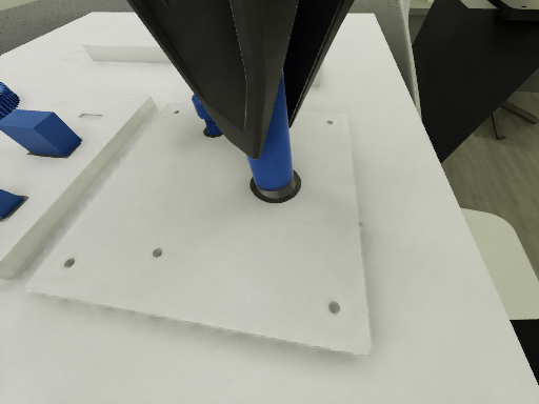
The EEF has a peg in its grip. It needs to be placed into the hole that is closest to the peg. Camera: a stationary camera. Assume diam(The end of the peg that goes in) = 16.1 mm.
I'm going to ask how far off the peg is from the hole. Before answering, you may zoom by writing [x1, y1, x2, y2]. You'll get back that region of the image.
[230, 110, 340, 220]
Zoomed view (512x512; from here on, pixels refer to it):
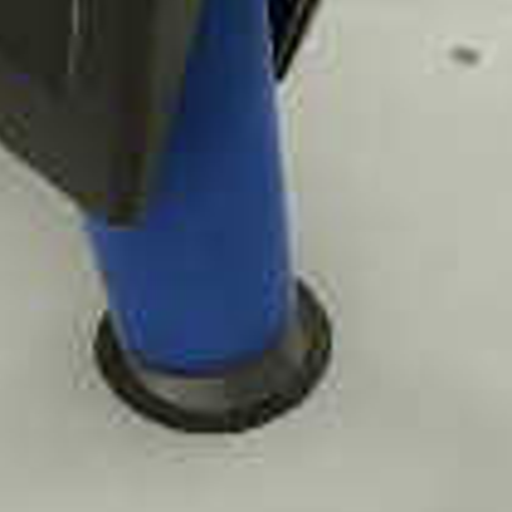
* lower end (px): [205, 314]
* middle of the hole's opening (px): [214, 335]
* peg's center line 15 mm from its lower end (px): [175, 171]
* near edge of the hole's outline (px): [215, 412]
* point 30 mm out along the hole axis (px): [212, 44]
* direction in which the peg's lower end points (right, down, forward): [0.17, 0.62, 0.77]
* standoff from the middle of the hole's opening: 4.7 mm
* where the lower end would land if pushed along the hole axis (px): [206, 347]

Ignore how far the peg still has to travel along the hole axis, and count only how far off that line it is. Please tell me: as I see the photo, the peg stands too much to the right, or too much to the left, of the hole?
Too much to the left

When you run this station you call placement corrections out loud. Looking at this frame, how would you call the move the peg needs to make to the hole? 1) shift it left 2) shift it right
2

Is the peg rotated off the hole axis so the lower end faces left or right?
right

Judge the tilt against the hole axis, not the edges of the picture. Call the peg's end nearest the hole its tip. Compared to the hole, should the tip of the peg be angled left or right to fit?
Left.

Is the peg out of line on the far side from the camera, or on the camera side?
On the camera side, 1.5 mm.

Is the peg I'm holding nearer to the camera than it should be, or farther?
It's nearer than it should be.
